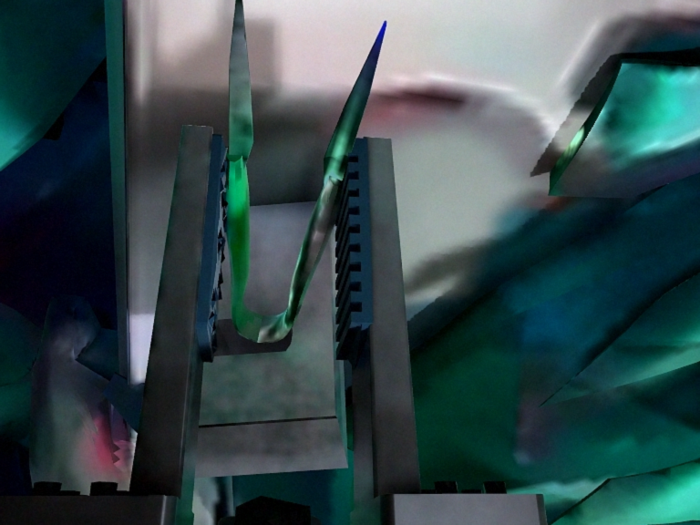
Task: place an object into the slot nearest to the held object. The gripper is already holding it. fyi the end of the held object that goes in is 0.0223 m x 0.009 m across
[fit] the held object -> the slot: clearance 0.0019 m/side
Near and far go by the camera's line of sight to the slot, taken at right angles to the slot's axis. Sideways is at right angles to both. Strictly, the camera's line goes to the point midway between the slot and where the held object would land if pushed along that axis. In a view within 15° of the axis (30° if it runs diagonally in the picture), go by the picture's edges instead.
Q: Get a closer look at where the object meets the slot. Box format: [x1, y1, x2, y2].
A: [180, 160, 450, 430]
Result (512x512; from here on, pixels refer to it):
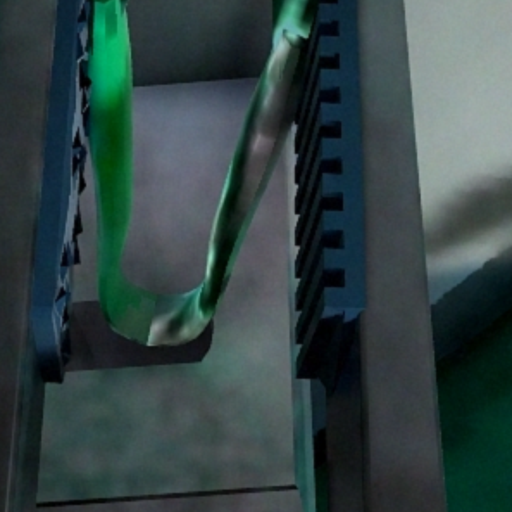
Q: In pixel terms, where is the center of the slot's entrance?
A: [134, 331]
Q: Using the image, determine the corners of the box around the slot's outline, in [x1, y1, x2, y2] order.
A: [54, 293, 214, 371]
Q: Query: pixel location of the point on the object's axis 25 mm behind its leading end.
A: [166, 241]
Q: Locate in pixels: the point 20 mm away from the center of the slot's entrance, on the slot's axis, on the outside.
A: [108, 266]
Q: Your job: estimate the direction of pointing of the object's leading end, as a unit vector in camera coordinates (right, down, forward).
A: [-0.18, 0.56, 0.81]
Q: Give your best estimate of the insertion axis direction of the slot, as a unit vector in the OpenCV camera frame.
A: [0.07, 0.57, 0.82]
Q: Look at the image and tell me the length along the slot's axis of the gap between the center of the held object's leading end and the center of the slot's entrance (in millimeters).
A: 2.3
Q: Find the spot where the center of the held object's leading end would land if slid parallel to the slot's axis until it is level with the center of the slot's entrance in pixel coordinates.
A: [155, 330]
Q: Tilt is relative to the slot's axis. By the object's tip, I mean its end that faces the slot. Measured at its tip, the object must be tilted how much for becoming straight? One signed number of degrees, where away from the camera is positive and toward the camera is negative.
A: -6°
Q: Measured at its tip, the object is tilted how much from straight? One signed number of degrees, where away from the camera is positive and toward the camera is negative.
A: +6°
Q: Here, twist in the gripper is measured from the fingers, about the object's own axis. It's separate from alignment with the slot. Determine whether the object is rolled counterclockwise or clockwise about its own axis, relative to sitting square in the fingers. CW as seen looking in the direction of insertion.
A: Clockwise
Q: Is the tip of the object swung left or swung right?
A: It's swung left.
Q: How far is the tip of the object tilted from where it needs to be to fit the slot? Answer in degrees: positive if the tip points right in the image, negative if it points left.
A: -13°
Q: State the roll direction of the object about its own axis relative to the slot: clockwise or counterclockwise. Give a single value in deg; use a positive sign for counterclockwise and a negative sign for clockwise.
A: -8
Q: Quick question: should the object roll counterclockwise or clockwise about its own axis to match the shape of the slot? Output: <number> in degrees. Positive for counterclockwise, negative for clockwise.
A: 8
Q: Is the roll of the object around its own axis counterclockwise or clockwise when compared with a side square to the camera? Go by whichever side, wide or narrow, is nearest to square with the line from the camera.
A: Clockwise
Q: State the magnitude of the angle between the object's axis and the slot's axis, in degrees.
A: 14
